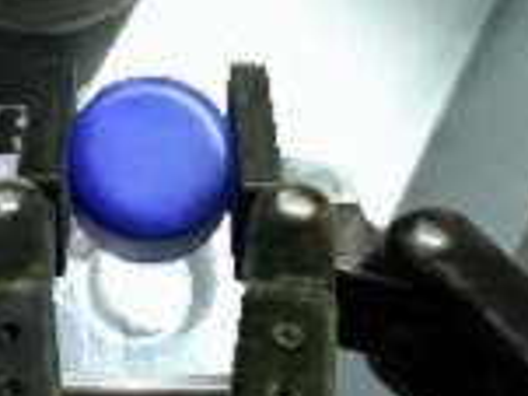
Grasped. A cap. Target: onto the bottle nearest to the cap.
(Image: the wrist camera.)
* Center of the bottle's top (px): (156, 271)
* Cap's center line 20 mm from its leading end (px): (149, 154)
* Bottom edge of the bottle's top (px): (157, 339)
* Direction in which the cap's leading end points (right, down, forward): [0.04, 0.36, 0.93]
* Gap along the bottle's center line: 5.9 mm
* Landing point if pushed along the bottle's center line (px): (142, 192)
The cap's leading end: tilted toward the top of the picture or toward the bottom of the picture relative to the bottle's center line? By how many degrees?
Down, 1°
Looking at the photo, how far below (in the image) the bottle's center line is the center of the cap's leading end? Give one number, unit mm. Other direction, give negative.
-15.4
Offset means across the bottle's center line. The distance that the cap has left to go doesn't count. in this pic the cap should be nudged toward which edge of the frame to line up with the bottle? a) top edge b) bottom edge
b
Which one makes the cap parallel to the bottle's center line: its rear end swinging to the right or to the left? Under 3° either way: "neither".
Right
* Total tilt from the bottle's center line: 14°
